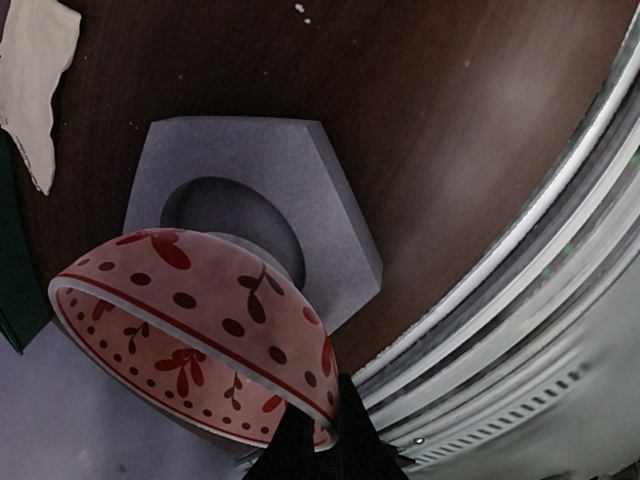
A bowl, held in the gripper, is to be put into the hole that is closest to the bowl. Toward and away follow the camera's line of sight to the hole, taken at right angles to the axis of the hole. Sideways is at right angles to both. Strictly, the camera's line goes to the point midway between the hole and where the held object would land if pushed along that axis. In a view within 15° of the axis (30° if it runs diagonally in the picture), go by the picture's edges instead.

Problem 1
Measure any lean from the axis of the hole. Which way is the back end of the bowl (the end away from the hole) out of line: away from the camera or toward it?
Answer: Away from the camera

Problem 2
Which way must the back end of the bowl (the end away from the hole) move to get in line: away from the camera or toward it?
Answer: Toward it

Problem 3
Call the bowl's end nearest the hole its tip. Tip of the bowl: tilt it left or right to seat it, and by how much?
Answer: Right by 8°

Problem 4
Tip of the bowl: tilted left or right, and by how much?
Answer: Left by 8°

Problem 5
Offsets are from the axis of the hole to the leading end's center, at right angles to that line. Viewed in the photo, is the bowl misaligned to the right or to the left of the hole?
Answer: Right

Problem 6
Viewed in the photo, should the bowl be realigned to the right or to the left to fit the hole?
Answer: Left
